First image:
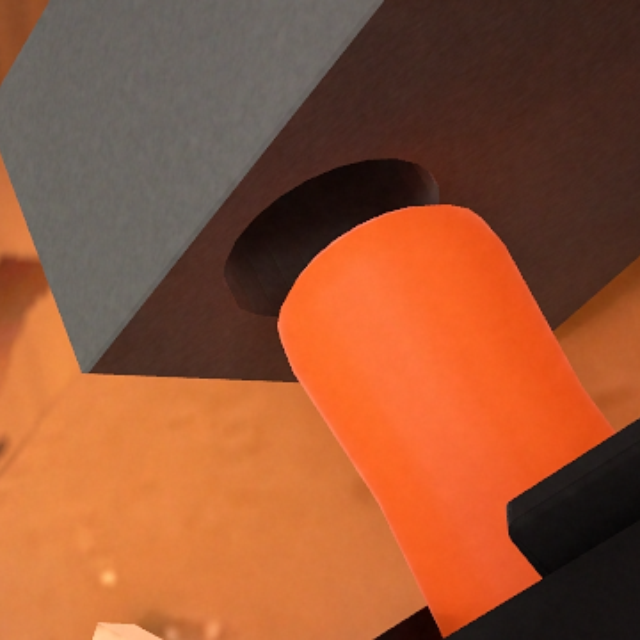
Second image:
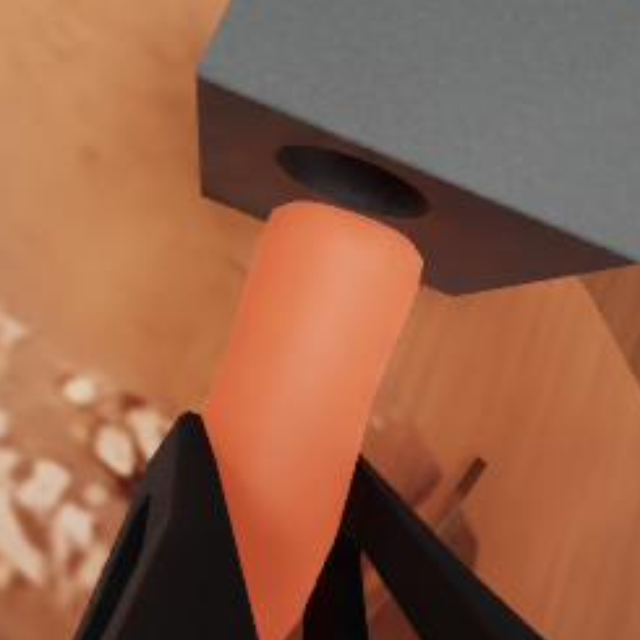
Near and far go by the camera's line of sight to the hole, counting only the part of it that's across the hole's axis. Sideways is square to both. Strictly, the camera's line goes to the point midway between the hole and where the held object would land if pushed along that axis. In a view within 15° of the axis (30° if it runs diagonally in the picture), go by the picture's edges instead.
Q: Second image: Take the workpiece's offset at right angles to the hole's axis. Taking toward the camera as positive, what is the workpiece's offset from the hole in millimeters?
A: -2 mm

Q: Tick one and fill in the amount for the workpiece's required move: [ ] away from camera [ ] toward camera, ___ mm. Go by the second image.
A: Toward camera, 2 mm

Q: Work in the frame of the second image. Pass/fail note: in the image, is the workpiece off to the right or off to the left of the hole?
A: Off to the right

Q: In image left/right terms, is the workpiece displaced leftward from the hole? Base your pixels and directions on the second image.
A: No
